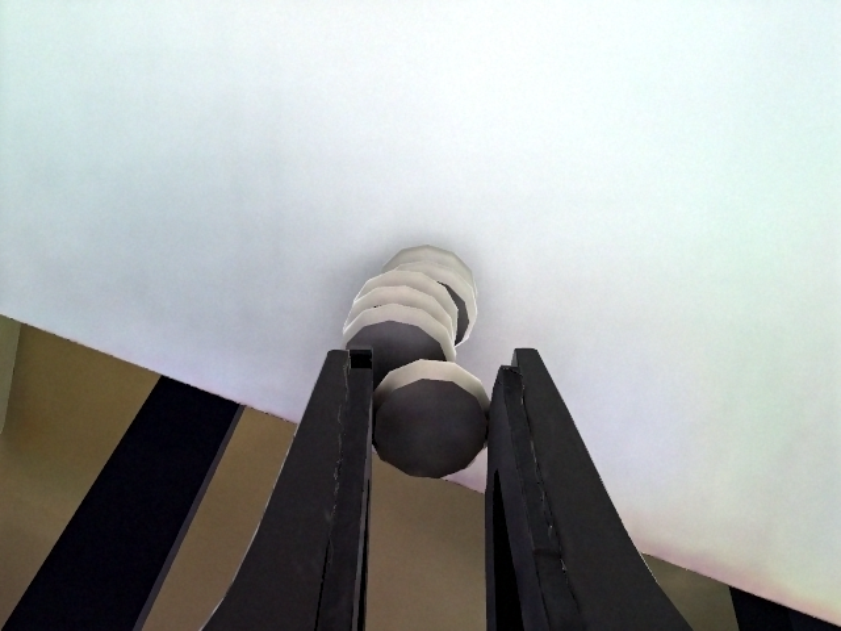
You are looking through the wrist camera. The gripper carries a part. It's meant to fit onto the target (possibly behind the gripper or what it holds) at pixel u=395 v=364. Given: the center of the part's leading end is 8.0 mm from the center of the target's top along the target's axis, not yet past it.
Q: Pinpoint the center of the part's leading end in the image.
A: x=429, y=412

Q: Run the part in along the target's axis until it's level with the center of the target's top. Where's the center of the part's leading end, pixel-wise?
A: x=435, y=376

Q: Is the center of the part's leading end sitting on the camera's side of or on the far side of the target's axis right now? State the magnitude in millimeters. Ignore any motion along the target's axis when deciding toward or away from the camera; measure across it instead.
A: 0.5 mm to the far side

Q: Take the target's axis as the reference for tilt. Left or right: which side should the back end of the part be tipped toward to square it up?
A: Left

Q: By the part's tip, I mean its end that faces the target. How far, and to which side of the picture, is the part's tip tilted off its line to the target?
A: 6° to the left

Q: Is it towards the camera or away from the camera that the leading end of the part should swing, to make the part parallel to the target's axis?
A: Towards

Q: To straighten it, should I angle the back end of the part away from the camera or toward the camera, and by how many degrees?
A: Away from the camera, 12 degrees
